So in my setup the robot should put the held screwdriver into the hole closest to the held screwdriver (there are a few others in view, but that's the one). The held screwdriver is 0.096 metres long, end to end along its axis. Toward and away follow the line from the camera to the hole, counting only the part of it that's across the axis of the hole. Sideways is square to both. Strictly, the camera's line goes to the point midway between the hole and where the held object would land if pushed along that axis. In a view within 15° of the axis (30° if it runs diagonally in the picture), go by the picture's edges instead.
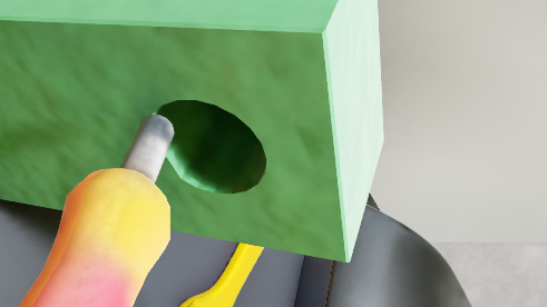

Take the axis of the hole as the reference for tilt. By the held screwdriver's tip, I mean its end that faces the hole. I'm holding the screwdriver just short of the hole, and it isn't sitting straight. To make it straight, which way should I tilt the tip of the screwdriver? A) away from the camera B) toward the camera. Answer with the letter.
B

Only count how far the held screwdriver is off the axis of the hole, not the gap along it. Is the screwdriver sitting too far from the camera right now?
No

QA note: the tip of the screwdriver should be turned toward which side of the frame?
Right

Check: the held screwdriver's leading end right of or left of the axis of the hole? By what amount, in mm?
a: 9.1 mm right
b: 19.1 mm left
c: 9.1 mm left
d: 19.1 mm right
c
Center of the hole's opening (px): (205, 149)
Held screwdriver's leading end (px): (158, 126)
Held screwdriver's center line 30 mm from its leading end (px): (99, 260)
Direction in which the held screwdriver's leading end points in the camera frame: [0.23, -0.60, 0.76]
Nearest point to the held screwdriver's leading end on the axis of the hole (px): (199, 160)
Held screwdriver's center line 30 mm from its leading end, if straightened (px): (71, 261)
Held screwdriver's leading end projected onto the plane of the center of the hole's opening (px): (165, 115)
